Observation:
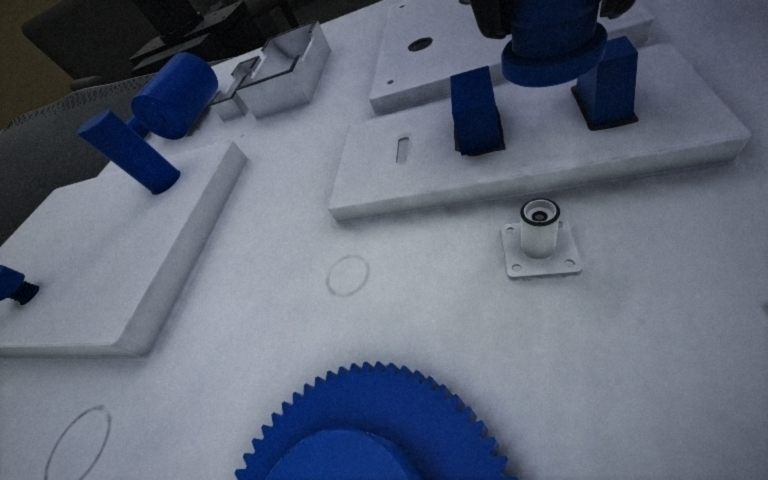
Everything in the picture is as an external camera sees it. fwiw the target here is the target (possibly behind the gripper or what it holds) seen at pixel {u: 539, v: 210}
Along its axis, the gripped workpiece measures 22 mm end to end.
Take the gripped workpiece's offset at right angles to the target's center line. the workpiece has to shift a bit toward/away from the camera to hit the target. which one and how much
toward, 4 mm

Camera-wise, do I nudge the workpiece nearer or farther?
nearer
